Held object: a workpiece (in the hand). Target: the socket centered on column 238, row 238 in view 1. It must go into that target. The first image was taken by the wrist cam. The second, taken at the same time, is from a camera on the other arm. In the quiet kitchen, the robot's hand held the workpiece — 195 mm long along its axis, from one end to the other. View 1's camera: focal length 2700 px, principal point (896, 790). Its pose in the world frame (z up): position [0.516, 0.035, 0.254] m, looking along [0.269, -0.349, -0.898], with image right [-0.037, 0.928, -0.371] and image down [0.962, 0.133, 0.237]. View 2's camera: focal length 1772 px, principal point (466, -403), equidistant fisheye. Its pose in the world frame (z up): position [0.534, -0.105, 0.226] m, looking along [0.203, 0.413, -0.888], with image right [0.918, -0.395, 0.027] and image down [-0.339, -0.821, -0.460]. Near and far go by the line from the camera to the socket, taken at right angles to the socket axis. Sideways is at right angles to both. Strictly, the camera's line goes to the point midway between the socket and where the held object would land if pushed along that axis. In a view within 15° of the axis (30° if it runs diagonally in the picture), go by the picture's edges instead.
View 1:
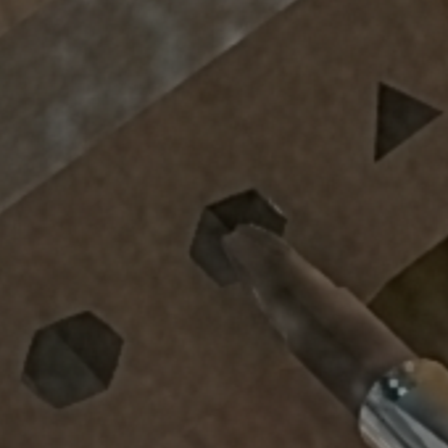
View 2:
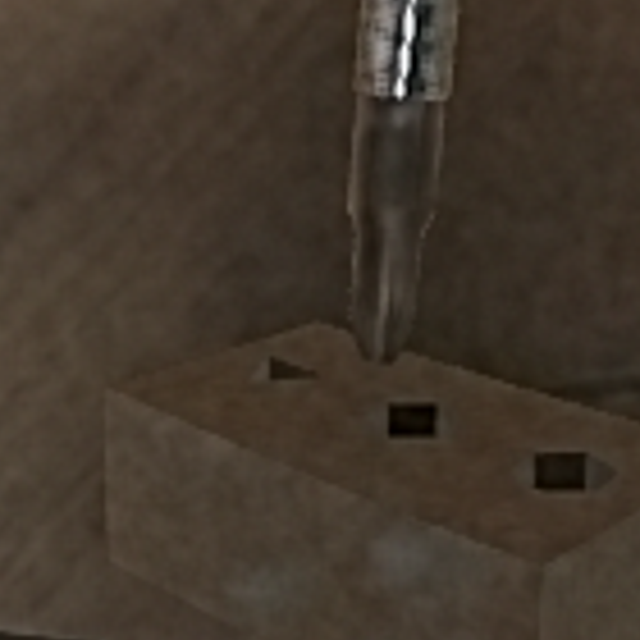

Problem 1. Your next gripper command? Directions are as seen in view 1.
Tilt the workpiece's tail end 6 deg towards the camera, pivoting on its leading end. Shift the workpiece 7 mm away from the camera. Then slide it straight in.
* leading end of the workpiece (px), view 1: (235, 238)
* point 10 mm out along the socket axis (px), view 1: (295, 292)
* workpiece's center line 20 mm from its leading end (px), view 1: (372, 372)
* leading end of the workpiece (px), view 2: (378, 362)
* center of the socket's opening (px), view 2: (412, 420)
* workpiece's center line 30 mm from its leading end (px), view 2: (406, 29)
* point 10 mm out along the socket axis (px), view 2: (414, 321)
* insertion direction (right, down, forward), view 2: [-0.02, 1.00, -0.06]
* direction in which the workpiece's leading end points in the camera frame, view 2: [-0.09, 0.98, -0.16]
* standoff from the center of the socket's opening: 8 mm
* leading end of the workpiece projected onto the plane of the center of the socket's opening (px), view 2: (376, 444)
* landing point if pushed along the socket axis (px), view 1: (188, 193)

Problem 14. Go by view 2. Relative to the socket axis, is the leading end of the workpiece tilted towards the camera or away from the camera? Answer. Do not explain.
towards

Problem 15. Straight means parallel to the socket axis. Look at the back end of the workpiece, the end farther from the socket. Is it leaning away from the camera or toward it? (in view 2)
Away
